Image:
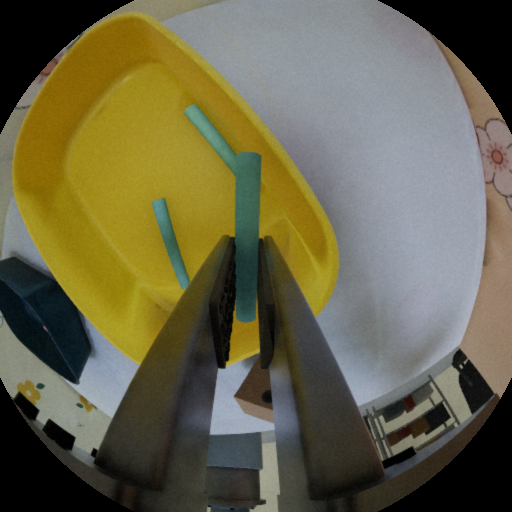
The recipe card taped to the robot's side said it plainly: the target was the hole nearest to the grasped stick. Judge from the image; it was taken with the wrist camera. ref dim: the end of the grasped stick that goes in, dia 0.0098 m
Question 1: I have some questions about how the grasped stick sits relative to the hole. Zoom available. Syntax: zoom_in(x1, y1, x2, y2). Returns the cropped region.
zoom_in(90, 210, 330, 450)
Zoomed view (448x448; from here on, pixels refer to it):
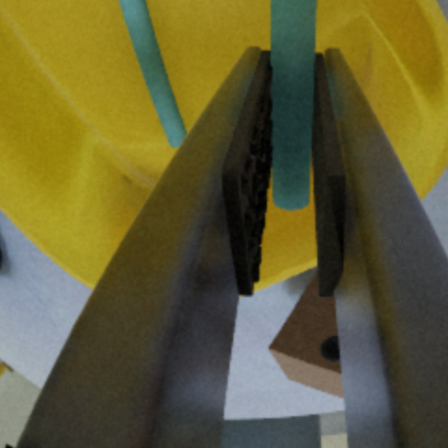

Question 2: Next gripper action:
Swing the grasped stick's back end 15° to the left and 9° nearer to the camera, pivoting on its leading end. Move the grasped stick 1.0 mm to the left and 5.1 mm further from the camera. Then push it straight in.

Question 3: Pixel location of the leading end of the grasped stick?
x=291, y=202

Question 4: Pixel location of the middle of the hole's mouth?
x=335, y=348

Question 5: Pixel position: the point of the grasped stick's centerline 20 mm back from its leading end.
x=291, y=126

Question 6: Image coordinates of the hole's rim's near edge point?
x=339, y=358

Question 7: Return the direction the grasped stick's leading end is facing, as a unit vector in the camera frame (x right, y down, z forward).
[-0.02, 0.98, 0.18]

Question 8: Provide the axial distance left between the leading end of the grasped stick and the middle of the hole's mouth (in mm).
90.8 mm

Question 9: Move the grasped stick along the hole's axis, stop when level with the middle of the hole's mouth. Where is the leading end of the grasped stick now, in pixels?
x=341, y=357

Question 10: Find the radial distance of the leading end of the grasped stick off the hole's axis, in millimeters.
5.2 mm
